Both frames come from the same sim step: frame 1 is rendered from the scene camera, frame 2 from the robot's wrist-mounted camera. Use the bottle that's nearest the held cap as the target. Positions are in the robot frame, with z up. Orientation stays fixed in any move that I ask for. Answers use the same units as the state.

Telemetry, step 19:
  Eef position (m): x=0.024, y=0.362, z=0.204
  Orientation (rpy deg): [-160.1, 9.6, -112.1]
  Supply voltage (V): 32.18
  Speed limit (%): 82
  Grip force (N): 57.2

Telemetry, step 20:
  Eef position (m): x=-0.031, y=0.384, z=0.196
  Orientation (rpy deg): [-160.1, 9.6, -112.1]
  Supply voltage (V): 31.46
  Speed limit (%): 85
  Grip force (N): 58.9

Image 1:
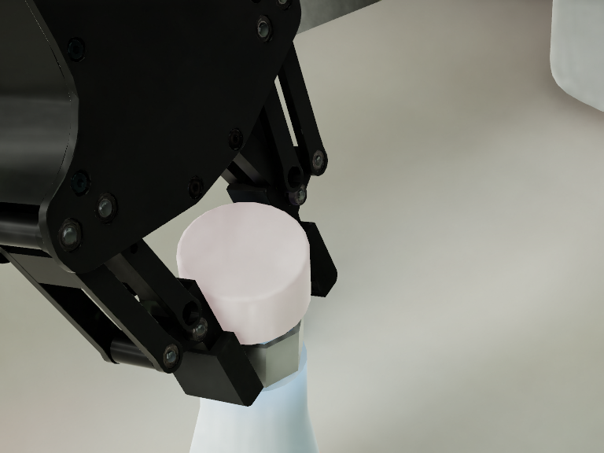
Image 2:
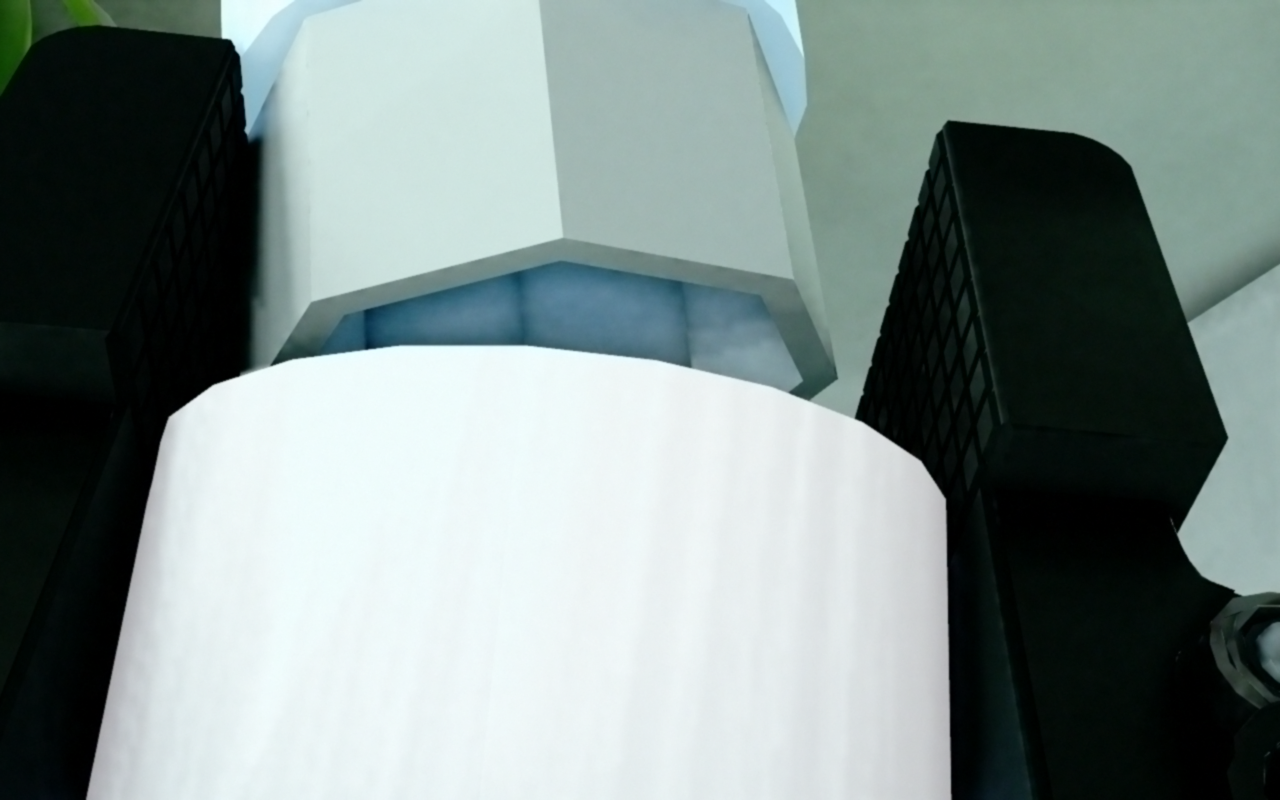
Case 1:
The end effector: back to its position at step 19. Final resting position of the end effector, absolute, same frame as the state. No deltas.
x=0.024, y=0.362, z=0.204

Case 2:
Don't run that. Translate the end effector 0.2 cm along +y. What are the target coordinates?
x=-0.031, y=0.386, z=0.196
